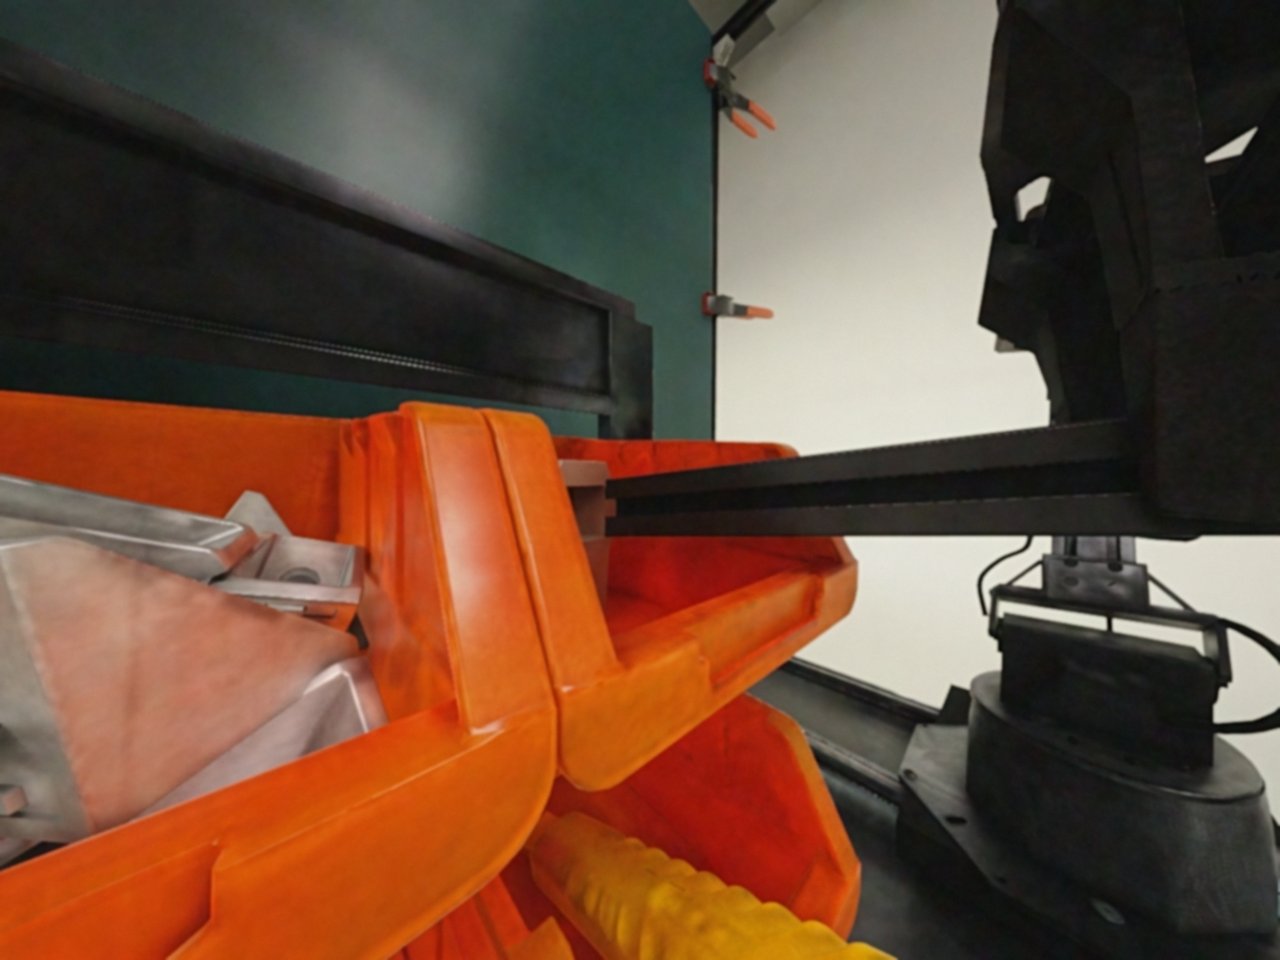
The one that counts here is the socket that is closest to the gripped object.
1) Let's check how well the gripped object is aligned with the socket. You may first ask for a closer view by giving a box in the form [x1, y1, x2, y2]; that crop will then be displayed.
[560, 310, 950, 700]
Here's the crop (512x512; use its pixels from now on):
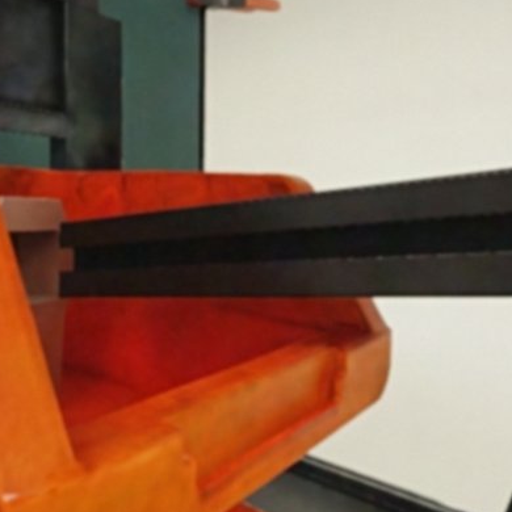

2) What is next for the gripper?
Swing the gripped object's rear end 6° toward the bottom of the picture, pivoting on its leading end. Turn it 7° anticlockwise, as seen from its rear end. Shift the gripped object 2.8 mm toward the bottom of the picture and 4.0 mm toward the viewer. Then guide it straight in.

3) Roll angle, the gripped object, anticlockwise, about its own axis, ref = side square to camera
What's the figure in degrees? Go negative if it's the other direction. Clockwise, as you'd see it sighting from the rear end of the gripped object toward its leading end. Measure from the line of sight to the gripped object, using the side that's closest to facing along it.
-5

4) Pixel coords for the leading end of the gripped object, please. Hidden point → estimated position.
[83, 261]

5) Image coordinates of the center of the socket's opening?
[33, 267]

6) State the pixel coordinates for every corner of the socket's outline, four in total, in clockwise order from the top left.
[5, 231], [58, 229], [58, 299], [5, 309]

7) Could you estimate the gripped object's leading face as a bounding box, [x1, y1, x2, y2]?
[58, 221, 104, 298]

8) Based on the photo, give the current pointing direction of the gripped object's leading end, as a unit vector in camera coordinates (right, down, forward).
[-0.80, 0.09, 0.59]

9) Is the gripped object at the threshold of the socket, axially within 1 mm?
No

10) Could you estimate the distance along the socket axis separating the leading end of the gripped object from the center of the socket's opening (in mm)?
14.8 mm

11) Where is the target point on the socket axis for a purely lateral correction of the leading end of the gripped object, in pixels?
[72, 271]

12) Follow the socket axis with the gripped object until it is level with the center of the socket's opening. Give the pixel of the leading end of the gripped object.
[44, 258]

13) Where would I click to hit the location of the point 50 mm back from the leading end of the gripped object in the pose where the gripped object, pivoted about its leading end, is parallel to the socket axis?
[262, 276]
